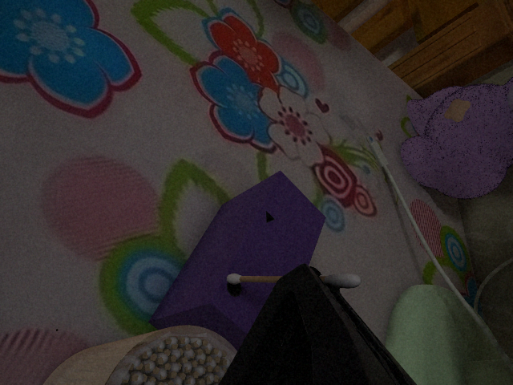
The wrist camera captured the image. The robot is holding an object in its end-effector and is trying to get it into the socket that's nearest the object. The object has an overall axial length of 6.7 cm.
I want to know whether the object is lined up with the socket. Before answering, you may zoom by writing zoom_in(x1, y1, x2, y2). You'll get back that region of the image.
zoom_in(180, 230, 280, 330)
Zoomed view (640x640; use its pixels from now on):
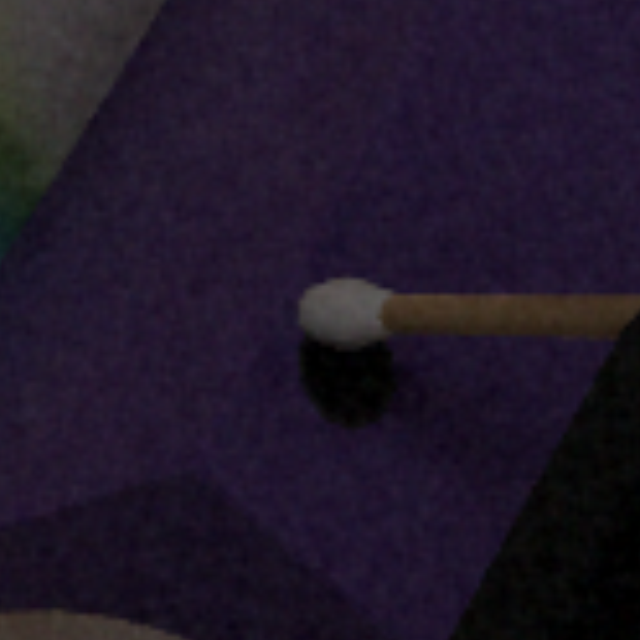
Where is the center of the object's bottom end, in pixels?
(311, 312)
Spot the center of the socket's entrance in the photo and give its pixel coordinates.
(347, 369)
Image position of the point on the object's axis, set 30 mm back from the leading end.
(604, 318)
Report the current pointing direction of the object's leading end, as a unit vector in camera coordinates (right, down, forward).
[-0.56, 0.16, 0.81]
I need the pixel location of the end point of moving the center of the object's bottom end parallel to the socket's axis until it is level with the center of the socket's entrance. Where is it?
(264, 329)
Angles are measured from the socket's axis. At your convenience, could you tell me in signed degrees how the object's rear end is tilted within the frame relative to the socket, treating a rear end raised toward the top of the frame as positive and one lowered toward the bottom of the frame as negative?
-10°
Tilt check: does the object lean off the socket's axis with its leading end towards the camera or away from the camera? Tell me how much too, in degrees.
away, 9°
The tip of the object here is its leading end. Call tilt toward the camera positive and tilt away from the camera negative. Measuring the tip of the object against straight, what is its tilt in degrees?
-9°
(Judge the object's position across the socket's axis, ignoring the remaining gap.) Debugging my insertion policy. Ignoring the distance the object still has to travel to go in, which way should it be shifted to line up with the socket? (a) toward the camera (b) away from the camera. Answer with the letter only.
b
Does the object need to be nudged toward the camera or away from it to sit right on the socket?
Away from it
